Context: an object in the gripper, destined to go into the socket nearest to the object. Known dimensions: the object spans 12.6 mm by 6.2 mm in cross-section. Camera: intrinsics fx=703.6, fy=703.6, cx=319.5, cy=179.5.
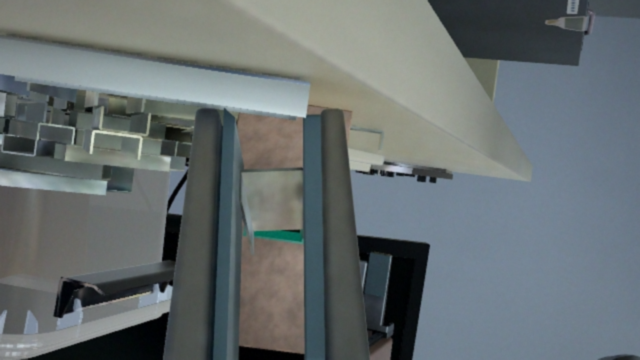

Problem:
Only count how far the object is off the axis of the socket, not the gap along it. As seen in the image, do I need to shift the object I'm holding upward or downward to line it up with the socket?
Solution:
upward
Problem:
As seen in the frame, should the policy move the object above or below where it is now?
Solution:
Above
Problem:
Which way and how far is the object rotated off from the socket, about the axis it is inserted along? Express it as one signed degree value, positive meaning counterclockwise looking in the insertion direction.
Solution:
+10°
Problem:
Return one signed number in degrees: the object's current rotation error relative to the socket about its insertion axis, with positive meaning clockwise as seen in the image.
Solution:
-10
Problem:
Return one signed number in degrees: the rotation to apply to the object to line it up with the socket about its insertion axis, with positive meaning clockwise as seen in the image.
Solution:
10
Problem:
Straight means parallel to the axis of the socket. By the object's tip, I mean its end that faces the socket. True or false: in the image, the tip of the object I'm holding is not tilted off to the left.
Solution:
True
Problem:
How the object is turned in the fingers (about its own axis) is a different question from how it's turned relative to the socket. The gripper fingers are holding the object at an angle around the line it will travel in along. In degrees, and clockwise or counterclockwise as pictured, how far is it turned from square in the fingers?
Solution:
2 degrees, counterclockwise
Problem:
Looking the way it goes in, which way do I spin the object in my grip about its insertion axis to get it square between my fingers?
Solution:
Clockwise
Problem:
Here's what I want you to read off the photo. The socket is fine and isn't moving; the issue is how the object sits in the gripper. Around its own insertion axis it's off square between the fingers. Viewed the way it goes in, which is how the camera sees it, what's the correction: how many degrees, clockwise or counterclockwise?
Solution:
2 degrees clockwise
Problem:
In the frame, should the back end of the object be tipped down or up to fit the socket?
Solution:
down
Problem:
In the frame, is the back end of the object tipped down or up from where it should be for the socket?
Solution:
up
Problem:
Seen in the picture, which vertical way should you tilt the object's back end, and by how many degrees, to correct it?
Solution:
Down, 24°
